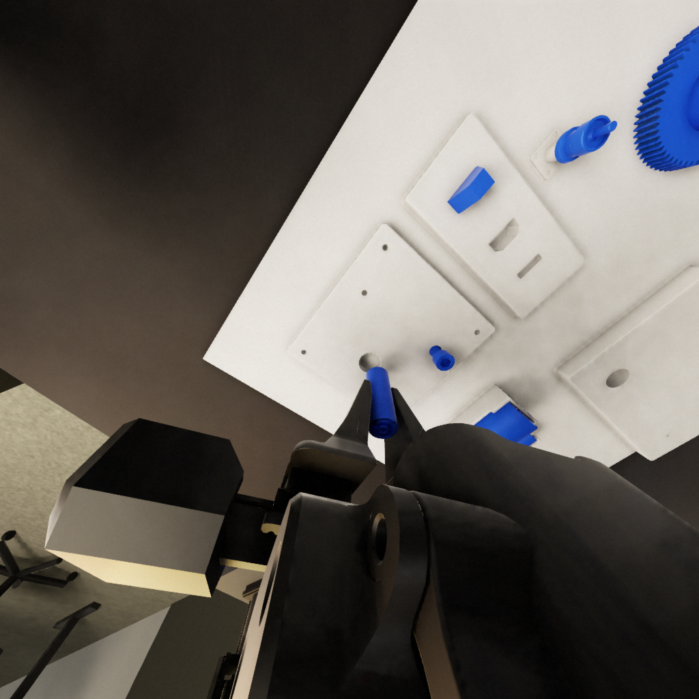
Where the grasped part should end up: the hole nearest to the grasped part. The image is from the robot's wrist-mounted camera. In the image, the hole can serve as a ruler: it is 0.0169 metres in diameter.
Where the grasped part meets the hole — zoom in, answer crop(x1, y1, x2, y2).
crop(310, 320, 440, 450)
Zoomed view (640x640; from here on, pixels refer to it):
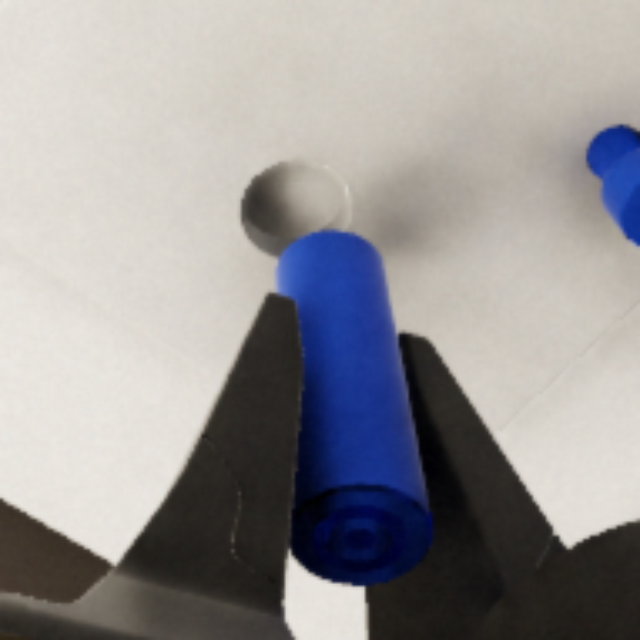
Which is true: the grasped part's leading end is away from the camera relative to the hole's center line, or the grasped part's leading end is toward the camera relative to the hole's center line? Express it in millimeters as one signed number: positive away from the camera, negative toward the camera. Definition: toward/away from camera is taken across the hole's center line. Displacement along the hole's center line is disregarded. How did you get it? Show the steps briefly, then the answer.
Leading end at (329, 273), hole at (296, 211)
Gap along the axis ≈ 11.2 mm
Pushed straight in, it lands at (319, 237)
Its miss has a component of 31.0 px away from the camera
Scale that way ≈ 5.67 px/mm
Offset = 31.0 / 5.67 = 5.5 mm
Answer: 5.5
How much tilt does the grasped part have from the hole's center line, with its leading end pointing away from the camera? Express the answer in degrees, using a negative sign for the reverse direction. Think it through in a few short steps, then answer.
If it were straight, the grasped part would be seen about 31° from end-on
It's seen about 37° from end-on
Its tail end leans 37 - 31 = 6° away from the camera, so its leading end points toward the camera
Answer: -6
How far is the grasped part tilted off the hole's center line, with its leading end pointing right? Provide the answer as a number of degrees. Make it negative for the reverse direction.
5
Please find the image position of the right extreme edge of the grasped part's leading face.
(383, 263)
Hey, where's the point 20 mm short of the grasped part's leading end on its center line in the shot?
(339, 364)
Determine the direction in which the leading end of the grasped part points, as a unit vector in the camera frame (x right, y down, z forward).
[0.04, -0.50, 0.86]
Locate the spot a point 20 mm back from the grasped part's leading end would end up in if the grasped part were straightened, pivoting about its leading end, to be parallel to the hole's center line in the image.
(349, 351)
